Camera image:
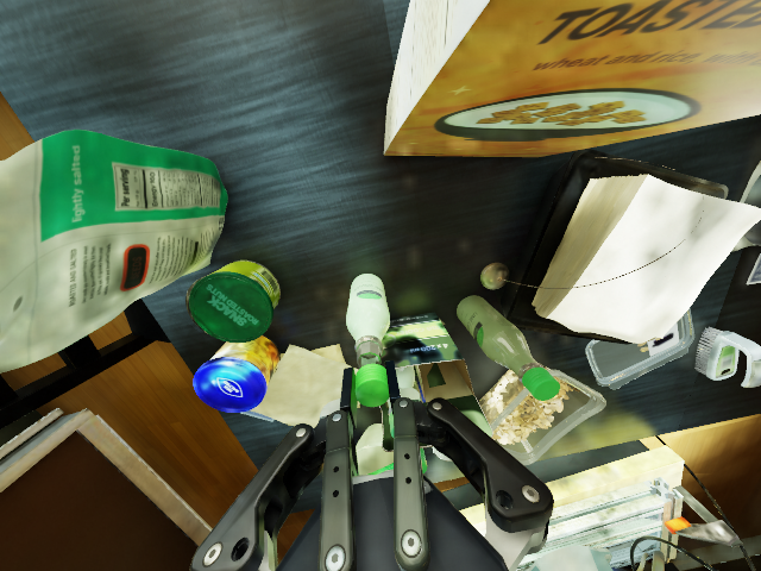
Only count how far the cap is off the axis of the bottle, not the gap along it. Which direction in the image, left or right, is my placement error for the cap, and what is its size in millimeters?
Right, 2.1 mm
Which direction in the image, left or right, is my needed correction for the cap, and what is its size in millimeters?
Left, 2.1 mm
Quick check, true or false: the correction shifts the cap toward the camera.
True
